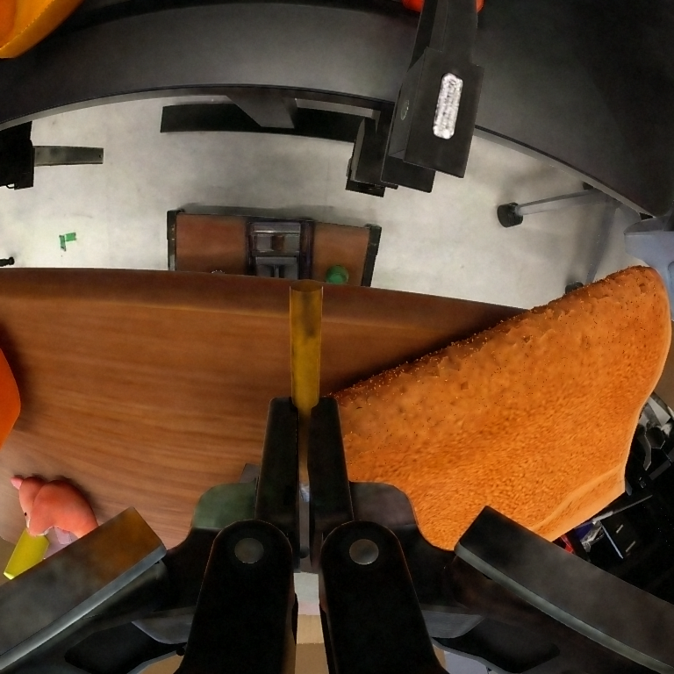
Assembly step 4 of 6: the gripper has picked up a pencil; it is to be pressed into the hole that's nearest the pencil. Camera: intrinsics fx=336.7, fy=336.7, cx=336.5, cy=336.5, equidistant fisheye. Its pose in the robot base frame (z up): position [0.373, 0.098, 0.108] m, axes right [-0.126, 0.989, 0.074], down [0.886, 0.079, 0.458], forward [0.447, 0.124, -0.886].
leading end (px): (306, 497)
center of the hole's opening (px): (300, 551)
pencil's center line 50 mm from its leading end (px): (305, 375)
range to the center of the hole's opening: 13.9 cm
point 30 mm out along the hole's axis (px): (305, 511)
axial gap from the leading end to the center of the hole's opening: 33 mm
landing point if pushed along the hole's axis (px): (301, 543)
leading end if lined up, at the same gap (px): (305, 506)
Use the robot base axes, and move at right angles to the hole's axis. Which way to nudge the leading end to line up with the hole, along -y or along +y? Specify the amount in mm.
0 mm
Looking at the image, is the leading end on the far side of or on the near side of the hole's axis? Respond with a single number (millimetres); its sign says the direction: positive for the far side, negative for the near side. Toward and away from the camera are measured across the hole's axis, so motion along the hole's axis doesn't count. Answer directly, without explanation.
3
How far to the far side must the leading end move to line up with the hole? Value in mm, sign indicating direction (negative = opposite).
-3
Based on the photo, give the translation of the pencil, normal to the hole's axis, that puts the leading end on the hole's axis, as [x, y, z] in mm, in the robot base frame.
[0.0, -0.2, 3.5]
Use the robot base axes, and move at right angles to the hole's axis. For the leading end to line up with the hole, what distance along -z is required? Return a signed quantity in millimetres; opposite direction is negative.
-3
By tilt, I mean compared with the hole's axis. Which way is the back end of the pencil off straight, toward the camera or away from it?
Toward the camera, by 4°.
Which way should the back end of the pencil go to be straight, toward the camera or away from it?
Away from the camera, by 4°.
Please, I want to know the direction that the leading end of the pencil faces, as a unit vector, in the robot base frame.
[1.00, 0.08, -0.06]
